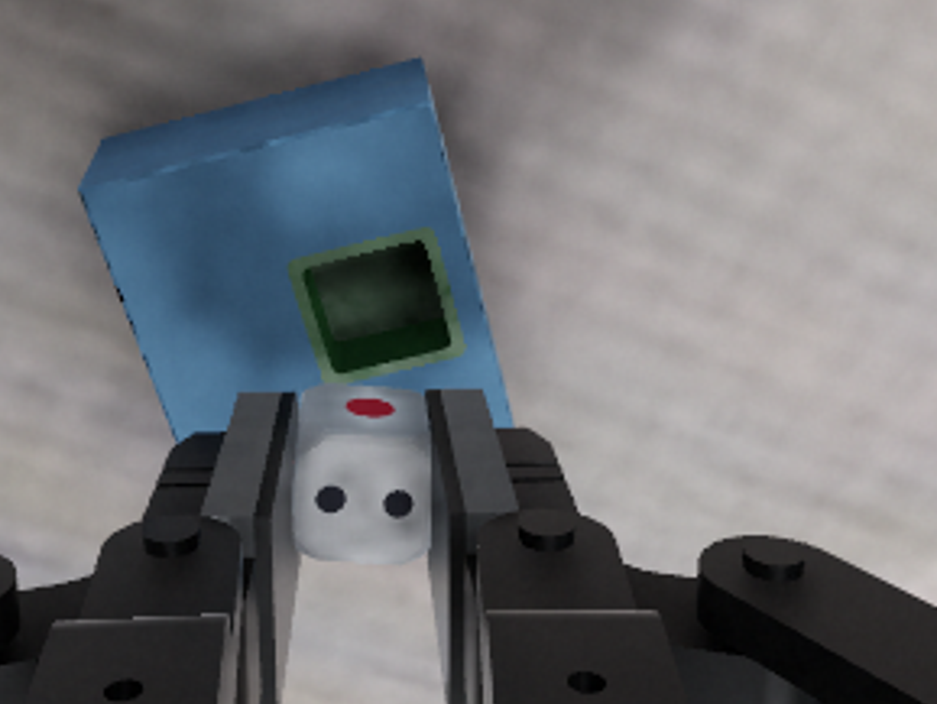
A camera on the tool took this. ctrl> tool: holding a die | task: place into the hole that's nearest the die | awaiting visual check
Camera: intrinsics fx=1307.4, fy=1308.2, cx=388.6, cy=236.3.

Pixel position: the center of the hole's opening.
(377, 309)
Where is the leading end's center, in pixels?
(362, 444)
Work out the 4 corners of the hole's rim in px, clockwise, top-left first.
(299, 269), (424, 238), (453, 347), (333, 375)
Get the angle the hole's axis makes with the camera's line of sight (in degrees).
28.0
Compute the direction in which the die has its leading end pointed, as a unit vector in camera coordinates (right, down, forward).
[-0.03, -0.26, 0.96]
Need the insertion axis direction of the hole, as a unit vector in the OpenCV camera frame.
[-0.03, -0.42, 0.91]
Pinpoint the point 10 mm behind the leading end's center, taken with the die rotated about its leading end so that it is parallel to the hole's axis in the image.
(363, 493)
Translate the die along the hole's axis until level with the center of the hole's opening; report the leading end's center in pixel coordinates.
(360, 358)
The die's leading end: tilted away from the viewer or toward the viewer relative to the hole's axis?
Away
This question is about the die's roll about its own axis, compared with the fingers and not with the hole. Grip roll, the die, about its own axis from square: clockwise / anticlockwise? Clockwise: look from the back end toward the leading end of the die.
Clockwise
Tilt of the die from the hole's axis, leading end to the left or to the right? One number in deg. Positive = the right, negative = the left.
-0.3
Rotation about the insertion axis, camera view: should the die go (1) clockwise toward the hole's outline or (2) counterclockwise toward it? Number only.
2
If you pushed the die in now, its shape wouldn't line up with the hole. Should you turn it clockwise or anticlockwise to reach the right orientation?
Turn it anticlockwise.
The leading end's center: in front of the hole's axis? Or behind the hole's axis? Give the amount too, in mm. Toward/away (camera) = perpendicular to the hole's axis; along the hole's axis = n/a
7.6 mm behind
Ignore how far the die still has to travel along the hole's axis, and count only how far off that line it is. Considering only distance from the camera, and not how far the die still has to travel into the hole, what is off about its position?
It is too far from the camera
